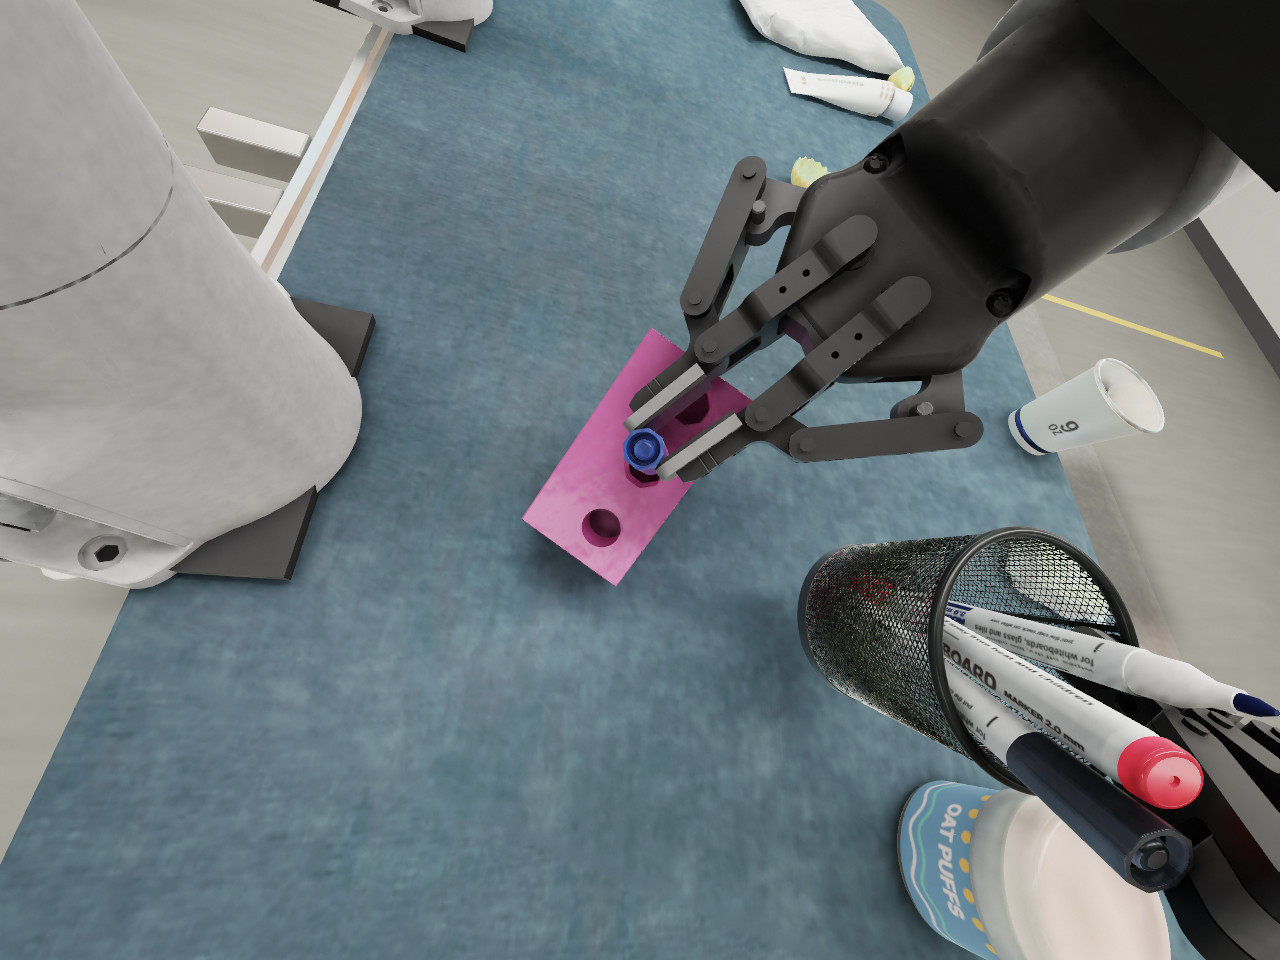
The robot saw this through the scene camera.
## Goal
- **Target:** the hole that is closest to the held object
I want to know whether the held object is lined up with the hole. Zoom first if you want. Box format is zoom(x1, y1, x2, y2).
zoom(580, 390, 710, 520)
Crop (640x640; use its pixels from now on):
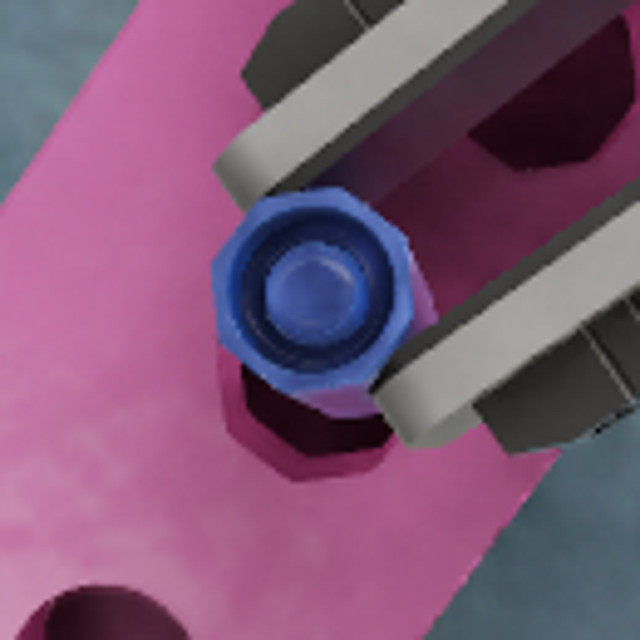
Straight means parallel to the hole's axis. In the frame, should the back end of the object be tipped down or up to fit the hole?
down
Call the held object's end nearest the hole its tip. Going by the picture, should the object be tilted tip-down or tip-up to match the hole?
tip-up
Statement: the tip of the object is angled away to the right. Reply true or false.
true
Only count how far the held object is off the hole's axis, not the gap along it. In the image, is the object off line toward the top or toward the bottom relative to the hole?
Toward the top
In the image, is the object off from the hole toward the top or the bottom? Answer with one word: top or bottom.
top
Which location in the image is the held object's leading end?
(356, 335)
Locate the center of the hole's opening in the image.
(318, 380)
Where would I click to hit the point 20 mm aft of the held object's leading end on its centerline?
(328, 307)
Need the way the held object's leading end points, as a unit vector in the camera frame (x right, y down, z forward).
[0.14, 0.07, 0.99]
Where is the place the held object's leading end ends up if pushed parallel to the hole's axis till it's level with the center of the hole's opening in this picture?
(363, 325)
